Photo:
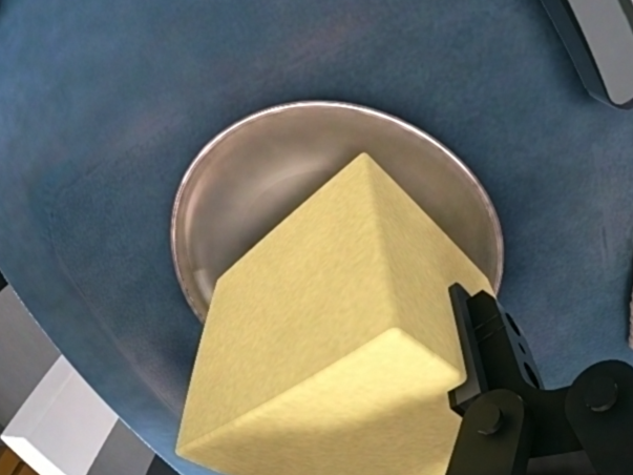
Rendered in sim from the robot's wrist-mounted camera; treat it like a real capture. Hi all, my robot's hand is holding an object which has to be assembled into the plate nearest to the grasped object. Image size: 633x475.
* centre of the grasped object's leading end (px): (355, 280)
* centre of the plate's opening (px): (326, 280)
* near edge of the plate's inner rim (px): (365, 113)
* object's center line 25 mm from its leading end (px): (360, 334)
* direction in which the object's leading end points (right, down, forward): [-0.08, -0.55, 0.83]
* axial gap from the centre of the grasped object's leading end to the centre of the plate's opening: 11.1 mm
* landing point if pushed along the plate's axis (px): (358, 263)

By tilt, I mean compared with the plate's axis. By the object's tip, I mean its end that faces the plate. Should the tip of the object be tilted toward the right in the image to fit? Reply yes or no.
yes

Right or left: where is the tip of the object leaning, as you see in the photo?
left

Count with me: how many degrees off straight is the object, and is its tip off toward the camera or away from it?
4 degrees, toward the camera.

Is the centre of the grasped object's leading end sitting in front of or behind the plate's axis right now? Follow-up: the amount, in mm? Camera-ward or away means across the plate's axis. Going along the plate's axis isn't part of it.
11.2 mm in front

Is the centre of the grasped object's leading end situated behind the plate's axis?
no
